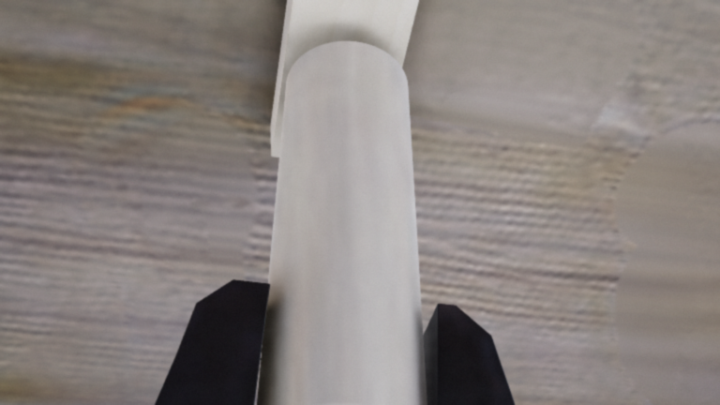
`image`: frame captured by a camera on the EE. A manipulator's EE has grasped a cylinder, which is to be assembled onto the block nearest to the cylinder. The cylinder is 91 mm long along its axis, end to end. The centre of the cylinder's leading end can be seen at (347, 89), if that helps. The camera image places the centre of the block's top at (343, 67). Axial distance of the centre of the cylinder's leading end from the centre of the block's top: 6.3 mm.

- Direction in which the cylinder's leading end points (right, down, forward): [0.00, -0.76, 0.65]
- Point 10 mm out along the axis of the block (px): (346, 89)
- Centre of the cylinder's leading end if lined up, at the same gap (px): (345, 80)
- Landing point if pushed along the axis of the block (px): (344, 75)
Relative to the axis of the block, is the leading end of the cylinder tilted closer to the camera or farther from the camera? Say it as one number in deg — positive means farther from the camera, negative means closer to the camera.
-8
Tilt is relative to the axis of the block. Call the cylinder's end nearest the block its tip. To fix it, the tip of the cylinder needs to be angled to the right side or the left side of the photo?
It needs to be angled to the left side.
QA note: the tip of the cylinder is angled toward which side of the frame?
Right
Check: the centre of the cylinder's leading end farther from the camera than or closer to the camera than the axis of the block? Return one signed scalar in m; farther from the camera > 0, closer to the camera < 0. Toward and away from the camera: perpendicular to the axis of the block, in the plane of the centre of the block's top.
0.0026
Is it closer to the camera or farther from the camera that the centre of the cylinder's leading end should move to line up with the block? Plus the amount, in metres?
0.0026 m closer
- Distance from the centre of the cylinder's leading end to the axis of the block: 0.0026 m
